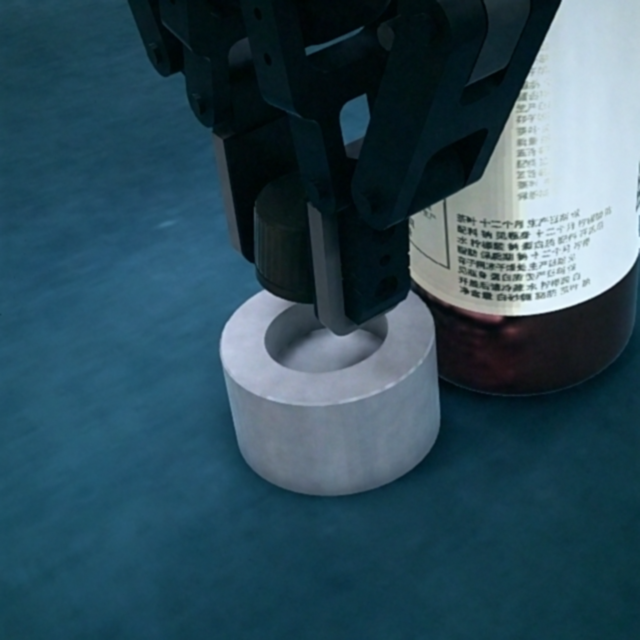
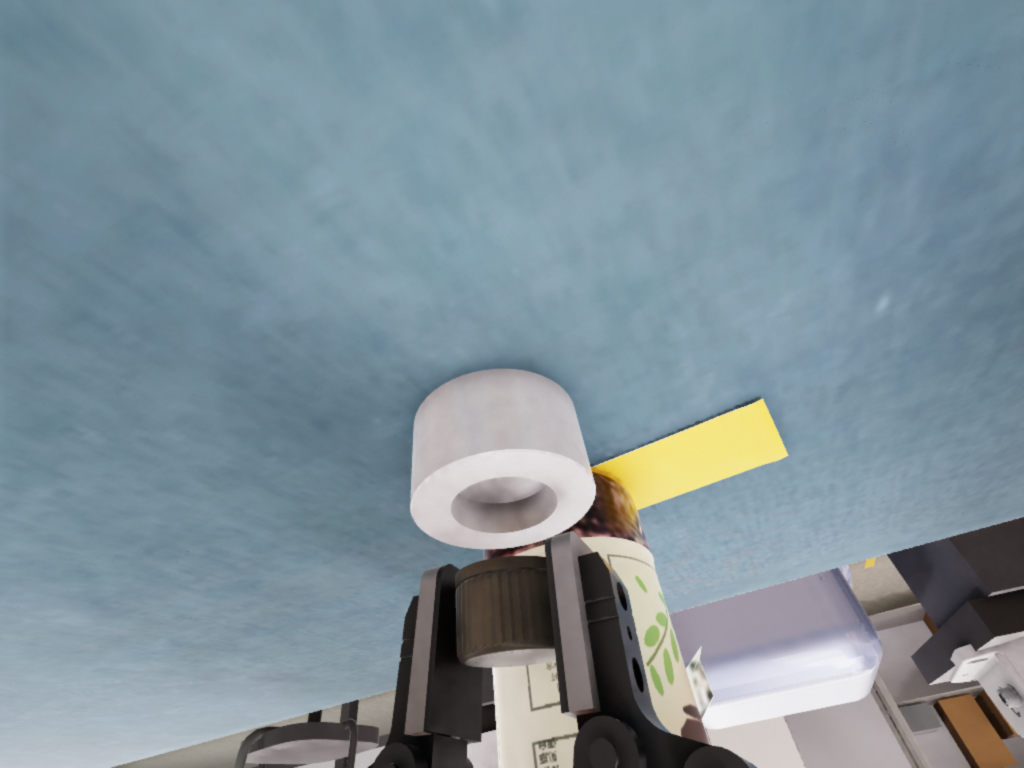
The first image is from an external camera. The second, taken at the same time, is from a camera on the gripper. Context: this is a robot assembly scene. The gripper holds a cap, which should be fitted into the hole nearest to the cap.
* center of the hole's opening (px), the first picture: [326, 332]
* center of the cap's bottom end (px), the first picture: [316, 267]
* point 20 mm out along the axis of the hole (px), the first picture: [317, 268]
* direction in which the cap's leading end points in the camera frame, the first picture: [-0.02, 0.79, 0.61]
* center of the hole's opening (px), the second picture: [504, 507]
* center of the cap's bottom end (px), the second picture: [511, 574]
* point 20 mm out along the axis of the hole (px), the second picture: [512, 573]
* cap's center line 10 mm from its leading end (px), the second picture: [515, 614]
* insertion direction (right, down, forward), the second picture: [-0.11, -0.71, 0.70]
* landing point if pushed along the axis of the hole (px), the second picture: [504, 506]
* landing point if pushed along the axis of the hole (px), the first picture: [324, 332]
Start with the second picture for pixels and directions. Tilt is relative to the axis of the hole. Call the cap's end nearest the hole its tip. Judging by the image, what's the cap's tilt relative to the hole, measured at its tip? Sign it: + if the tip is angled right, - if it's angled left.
2°
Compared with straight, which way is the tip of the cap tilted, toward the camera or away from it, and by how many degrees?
Toward the camera, 7°
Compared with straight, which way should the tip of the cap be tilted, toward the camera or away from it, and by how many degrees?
Away from the camera, 7°
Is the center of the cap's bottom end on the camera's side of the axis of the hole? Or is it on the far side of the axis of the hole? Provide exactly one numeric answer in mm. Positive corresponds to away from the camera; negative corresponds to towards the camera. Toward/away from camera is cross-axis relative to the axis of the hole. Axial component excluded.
-0.4
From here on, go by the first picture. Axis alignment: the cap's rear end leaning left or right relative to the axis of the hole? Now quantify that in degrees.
7 degrees right
